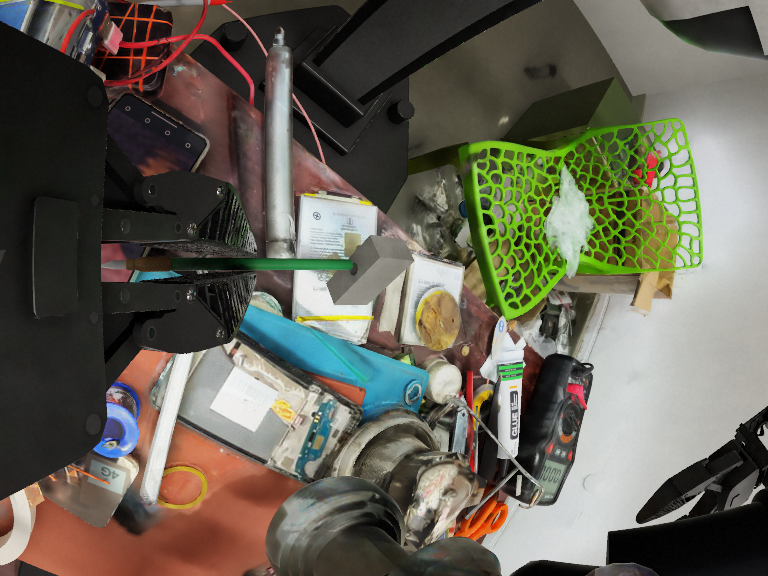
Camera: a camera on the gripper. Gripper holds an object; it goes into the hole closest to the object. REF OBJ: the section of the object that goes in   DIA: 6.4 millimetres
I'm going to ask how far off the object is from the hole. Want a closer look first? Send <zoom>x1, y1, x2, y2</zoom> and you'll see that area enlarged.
<zoom>290, 230, 390, 330</zoom>
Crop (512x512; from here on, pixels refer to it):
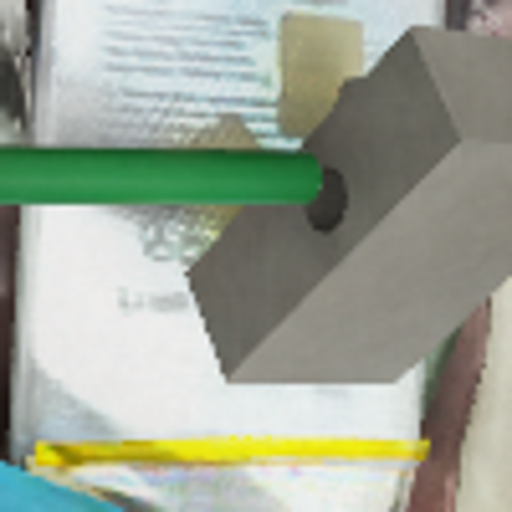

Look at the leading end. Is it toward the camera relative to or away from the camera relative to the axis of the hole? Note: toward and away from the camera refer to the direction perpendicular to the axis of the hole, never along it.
toward

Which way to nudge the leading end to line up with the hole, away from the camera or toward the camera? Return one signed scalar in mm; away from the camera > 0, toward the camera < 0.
1.5

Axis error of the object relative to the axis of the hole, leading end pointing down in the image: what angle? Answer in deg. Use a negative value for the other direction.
-3.3

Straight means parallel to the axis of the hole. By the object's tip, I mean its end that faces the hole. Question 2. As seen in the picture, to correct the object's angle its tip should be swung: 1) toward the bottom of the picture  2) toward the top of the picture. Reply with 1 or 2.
1

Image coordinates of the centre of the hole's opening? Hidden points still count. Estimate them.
(325, 199)

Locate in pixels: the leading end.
(307, 177)

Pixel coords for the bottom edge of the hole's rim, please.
(322, 233)

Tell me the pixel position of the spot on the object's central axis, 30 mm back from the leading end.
(97, 176)

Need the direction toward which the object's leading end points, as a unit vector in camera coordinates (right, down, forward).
[0.71, -0.03, 0.70]

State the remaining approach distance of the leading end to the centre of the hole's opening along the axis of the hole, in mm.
4.4 mm

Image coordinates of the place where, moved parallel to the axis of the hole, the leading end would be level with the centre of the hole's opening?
(335, 180)
